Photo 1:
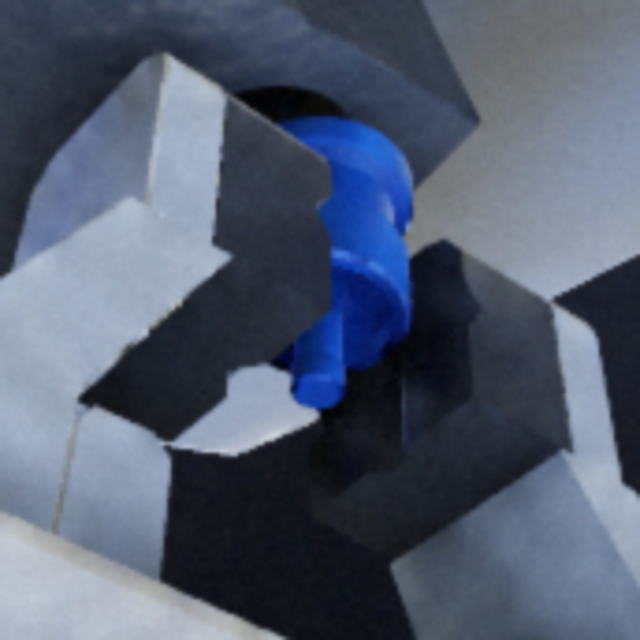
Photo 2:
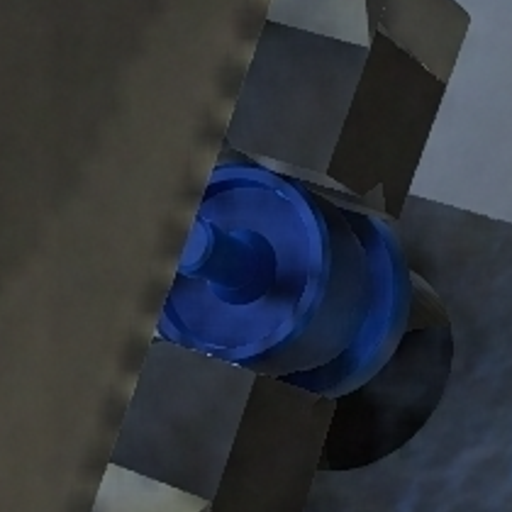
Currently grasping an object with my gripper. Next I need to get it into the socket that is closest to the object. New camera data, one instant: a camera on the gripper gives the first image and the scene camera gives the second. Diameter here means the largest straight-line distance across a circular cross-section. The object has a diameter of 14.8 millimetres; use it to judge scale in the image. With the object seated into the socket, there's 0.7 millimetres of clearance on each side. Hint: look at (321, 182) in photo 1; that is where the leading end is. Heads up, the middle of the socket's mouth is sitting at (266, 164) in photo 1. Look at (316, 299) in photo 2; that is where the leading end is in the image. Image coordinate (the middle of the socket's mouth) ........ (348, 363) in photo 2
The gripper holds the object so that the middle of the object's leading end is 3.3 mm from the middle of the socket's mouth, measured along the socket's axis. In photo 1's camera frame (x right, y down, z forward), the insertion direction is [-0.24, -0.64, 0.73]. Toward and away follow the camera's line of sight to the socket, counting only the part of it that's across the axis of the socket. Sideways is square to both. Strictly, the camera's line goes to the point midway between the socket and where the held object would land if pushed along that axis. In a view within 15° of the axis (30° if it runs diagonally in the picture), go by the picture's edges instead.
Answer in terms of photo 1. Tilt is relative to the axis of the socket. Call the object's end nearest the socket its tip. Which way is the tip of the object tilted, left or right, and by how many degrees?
Right, 14 degrees

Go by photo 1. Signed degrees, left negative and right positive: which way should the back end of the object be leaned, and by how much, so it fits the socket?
+14°

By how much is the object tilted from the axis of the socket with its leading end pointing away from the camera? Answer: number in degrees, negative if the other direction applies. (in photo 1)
3

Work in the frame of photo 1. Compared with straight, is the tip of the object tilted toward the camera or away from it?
The tip is tilted 3° away from the camera.
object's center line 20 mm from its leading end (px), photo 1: (317, 370)
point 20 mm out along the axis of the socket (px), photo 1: (320, 341)
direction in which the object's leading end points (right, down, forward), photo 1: [0.00, -0.66, 0.75]
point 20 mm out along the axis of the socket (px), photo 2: (220, 253)
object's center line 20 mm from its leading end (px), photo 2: (203, 248)
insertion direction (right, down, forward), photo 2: [0.45, 0.42, 0.79]
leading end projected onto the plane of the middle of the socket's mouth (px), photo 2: (335, 316)
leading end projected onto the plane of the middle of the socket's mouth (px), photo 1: (312, 156)

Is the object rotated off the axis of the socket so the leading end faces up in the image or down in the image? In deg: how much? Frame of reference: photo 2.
up, 7°

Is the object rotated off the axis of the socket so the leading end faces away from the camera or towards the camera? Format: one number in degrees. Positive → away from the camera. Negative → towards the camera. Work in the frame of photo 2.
12

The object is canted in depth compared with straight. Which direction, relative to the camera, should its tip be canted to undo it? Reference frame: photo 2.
Toward the camera
